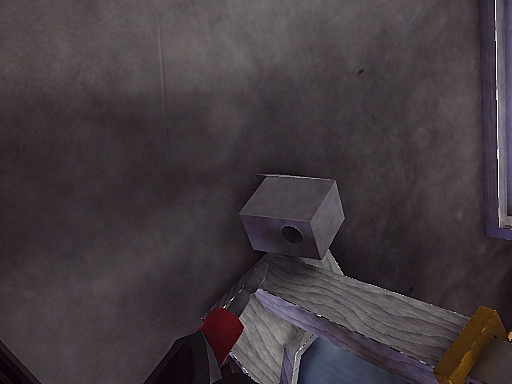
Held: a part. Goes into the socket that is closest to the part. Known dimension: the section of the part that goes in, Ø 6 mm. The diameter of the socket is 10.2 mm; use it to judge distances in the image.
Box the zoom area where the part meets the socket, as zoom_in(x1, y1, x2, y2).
zoom_in(210, 190, 340, 320)
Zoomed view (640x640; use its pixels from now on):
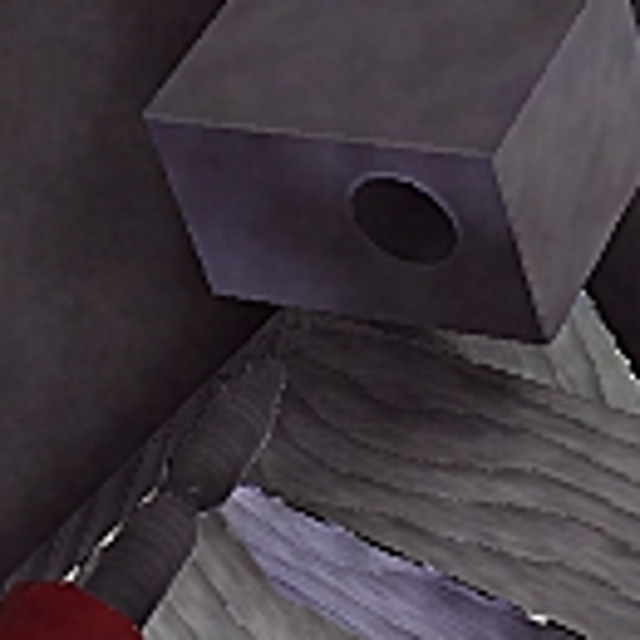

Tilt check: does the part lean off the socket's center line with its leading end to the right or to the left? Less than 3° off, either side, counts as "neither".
neither

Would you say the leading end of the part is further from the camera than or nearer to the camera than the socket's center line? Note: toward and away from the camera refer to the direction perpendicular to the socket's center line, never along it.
Further

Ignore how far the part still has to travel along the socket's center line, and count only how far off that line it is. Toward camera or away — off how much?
7.8 mm away from the camera.

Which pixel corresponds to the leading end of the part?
(274, 365)

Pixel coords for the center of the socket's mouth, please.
(403, 221)

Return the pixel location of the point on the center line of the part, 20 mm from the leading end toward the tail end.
(163, 531)

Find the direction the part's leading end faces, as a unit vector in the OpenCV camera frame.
[0.47, -0.58, 0.67]

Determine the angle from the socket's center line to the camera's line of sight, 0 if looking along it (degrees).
52

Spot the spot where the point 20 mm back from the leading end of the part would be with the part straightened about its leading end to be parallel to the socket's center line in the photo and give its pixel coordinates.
(164, 537)

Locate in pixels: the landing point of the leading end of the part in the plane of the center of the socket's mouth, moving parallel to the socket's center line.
(348, 249)
